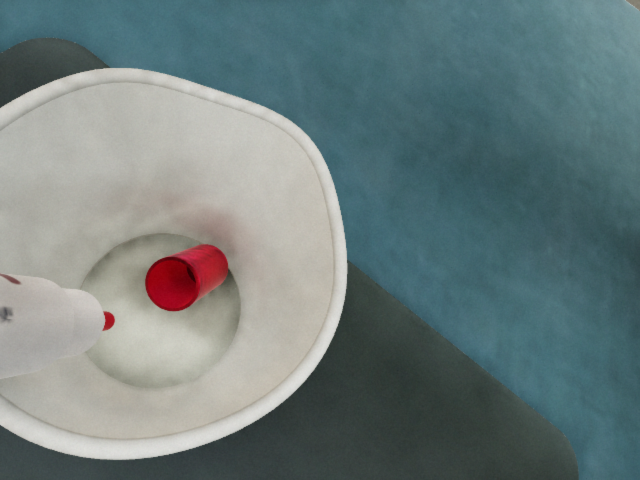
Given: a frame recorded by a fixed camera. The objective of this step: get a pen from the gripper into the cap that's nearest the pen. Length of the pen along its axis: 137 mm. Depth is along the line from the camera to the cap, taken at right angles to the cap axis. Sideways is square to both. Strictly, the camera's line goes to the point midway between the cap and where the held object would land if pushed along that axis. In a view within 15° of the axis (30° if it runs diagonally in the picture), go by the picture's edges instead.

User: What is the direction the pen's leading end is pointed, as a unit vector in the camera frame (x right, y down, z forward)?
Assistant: [0.02, 0.17, 0.99]

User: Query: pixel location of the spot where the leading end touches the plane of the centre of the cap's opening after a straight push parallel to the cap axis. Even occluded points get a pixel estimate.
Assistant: [165, 290]

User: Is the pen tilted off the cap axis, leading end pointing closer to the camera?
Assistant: no

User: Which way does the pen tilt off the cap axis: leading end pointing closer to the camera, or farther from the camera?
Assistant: farther

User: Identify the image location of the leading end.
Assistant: [108, 320]

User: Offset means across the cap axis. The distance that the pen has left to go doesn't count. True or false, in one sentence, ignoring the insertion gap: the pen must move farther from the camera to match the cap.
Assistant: False, it must not move farther from the camera.

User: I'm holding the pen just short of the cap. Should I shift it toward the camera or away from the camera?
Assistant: I should shift it toward the camera.

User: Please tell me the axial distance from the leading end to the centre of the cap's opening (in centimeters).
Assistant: 2.94 cm

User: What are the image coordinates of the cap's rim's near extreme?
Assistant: [192, 273]

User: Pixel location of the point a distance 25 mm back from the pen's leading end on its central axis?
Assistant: [23, 324]

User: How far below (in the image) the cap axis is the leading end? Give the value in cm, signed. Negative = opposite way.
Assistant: 0.06

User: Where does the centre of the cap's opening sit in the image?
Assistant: [172, 284]

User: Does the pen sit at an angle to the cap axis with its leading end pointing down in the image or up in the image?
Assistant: down

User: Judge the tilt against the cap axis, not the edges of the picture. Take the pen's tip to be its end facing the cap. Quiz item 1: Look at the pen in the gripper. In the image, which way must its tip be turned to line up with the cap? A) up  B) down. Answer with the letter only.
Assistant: A
